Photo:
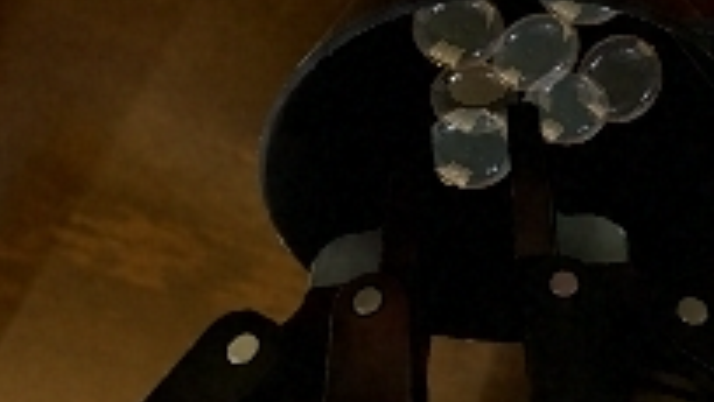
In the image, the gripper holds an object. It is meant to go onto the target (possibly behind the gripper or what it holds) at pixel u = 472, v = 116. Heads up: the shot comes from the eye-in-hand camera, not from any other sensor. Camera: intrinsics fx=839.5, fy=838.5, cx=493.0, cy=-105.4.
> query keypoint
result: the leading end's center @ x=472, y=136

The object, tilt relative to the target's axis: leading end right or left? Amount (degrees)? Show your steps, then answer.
Leading end at x=472, y=136
10 mm back along its center line: x=472, y=172
If it were straight, that would be at x=469, y=174
The difference has a component of 2.9 px right
At about 5.03 px/mm, that's 2.9 / 5.03 = 0.6 mm
Its back end leans asin(0.6 / 10) = 3° that way, so its leading end points left
Answer: 3 degrees left
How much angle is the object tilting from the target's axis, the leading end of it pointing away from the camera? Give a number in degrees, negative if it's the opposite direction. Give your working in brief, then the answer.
If it were straight, the object would be seen about 47° from end-on
It's seen about 43° from end-on
Its back end leans 47 - 43 = 4° toward the camera, so its leading end points away from the camera
Answer: 4
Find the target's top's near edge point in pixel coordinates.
x=473, y=96
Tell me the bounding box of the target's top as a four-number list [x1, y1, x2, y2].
[445, 96, 498, 135]
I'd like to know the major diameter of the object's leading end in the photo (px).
86
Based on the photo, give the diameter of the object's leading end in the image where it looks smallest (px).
65
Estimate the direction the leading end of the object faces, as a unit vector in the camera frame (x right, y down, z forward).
[-0.03, -0.45, 0.89]
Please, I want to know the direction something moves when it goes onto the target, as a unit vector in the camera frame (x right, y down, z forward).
[0.03, -0.50, 0.86]
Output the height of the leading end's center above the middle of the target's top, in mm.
5.4
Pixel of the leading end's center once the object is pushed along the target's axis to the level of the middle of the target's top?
x=473, y=117
